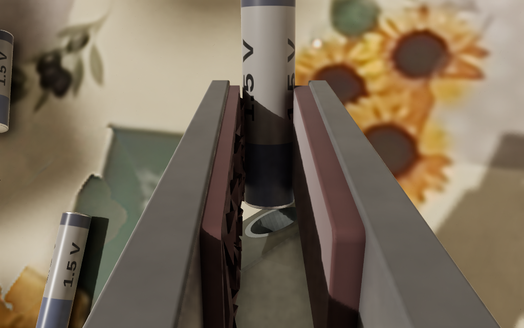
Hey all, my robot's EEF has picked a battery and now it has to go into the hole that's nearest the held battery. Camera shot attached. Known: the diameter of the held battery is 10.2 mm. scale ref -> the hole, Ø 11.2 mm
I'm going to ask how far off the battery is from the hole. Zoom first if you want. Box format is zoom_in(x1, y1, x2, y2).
zoom_in(120, 0, 430, 310)
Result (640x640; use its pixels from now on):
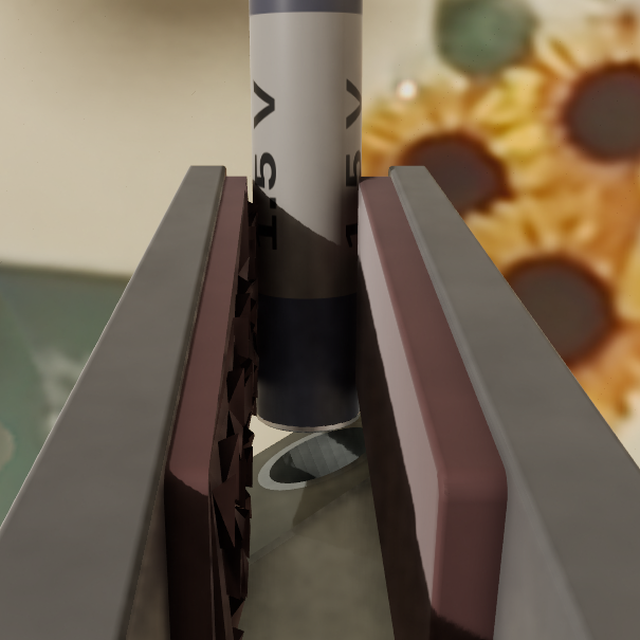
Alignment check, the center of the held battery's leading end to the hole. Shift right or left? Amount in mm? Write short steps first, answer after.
Leading end at (308, 428), hole at (321, 454)
Gap along the axis ≈ 3.2 mm
Pushed straight in, it lands at (319, 456)
Its miss has a component of 2.6 px left
Scale that way ≈ 9.97 px/mm
Offset = 2.6 / 9.97 = 0.3 mm
So: 0.3 mm right
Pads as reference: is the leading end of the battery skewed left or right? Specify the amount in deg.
1° right
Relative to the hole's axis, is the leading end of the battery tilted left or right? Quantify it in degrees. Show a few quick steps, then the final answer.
Leading end at (308, 428)
30 mm back along its center line: (306, 119)
If it were straight, that would be at (191, 142)
The difference has a component of 115.0 px right
At about 10.83 px/mm, that's 115.0 / 10.83 = 10.6 mm
Its tail end leans asin(10.6 / 30) = 21° that way, so its leading end points left
So: 21° left
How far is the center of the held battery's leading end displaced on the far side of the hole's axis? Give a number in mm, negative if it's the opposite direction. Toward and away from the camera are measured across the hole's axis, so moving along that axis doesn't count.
-0.3
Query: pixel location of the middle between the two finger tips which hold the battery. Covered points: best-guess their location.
(306, 271)
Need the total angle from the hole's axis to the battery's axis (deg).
21
